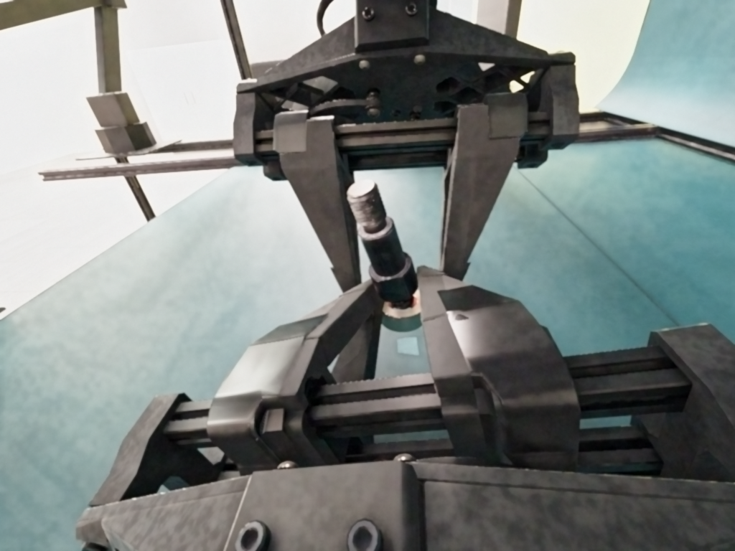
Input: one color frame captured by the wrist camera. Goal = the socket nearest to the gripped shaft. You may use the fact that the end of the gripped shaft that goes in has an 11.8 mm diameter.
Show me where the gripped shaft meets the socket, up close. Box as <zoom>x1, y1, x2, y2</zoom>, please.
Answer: <zoom>330, 230, 460, 360</zoom>
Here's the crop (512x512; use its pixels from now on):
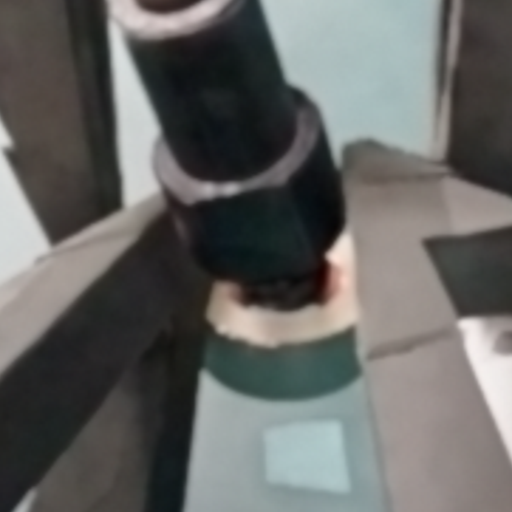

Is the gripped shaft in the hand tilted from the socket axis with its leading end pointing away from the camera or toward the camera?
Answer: Away

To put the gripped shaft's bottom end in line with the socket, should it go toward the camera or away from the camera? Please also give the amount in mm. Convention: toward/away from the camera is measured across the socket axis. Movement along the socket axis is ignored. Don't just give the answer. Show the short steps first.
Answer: Leading end at (287, 282), socket at (282, 278)
Gap along the axis ≈ 2.3 mm
Pushed straight in, it lands at (288, 296)
Its miss has a component of 17.8 px toward the camera
Scale that way ≈ 4.96 px/mm
Offset = 17.8 / 4.96 = 3.6 mm
=> Away, 3.6 mm

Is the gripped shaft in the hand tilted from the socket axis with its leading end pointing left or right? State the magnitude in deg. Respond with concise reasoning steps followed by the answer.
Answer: Leading end at (287, 282)
30 mm back along its center line: (225, 115)
If it were straight, that would be at (281, 76)
The difference has a component of 56.1 px left
At about 8.99 px/mm, that's 56.1 / 8.99 = 6.2 mm
Its top leans asin(6.2 / 30) = 12° that way, so its leading end points right
=> Right, 12°
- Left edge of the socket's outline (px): (223, 280)
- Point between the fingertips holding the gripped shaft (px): (272, 197)
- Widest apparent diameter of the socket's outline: 119 px
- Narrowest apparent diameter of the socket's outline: 75 px
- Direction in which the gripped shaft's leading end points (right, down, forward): [0.30, 0.67, 0.68]
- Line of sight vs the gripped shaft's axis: 41°
